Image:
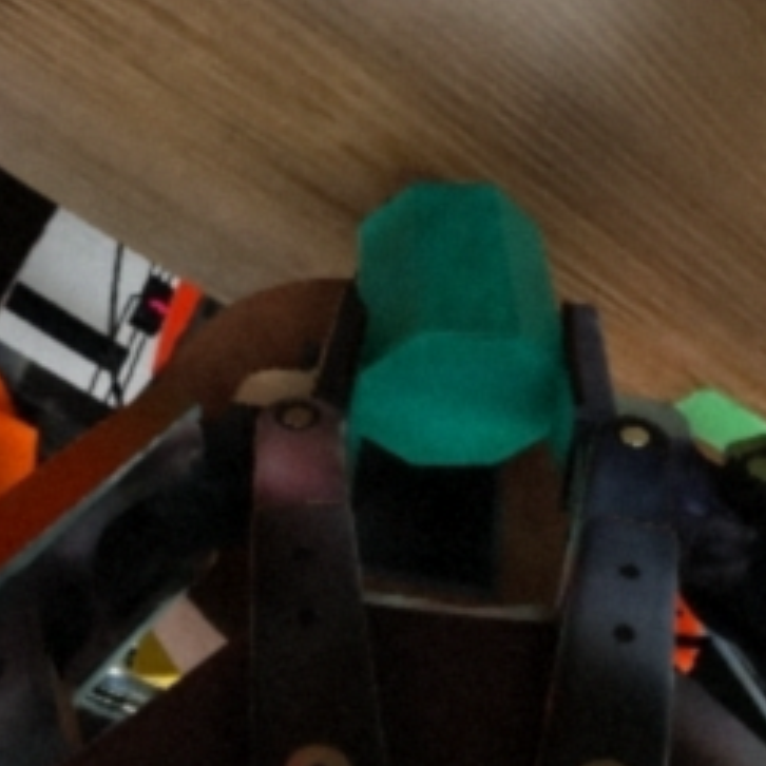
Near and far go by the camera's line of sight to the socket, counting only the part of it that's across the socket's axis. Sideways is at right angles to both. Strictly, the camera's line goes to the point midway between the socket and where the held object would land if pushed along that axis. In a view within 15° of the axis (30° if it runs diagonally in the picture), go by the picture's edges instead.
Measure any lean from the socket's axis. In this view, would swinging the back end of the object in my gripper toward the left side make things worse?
Yes

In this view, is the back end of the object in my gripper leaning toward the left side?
Yes

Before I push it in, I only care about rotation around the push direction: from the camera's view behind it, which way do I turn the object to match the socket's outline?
Clockwise

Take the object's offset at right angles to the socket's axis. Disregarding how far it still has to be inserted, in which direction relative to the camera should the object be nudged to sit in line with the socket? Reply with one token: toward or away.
toward
